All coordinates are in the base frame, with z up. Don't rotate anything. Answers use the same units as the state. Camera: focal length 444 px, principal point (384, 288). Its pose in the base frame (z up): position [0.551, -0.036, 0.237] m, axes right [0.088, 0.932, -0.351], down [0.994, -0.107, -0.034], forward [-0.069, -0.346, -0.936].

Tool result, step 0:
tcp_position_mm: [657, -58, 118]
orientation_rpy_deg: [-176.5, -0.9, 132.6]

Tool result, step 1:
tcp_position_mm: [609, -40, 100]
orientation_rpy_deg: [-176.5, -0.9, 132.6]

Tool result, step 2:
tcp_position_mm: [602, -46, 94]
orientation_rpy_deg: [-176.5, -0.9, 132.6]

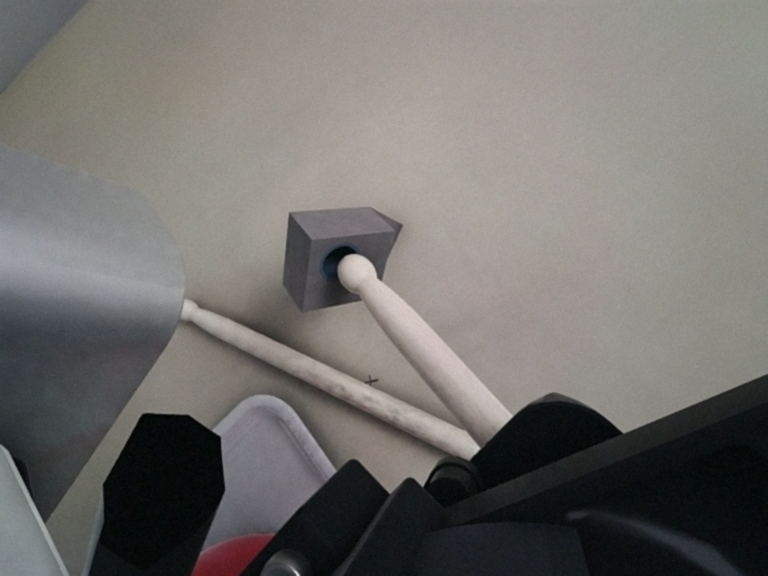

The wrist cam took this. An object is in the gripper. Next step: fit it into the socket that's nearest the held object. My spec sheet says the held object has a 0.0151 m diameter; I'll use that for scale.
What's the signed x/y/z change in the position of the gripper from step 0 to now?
[-55, 12, -24]

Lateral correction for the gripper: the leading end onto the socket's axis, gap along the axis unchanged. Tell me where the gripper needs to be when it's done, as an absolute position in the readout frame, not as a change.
[604, -48, 93]

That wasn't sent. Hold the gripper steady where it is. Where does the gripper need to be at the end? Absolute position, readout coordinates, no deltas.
[602, -46, 94]
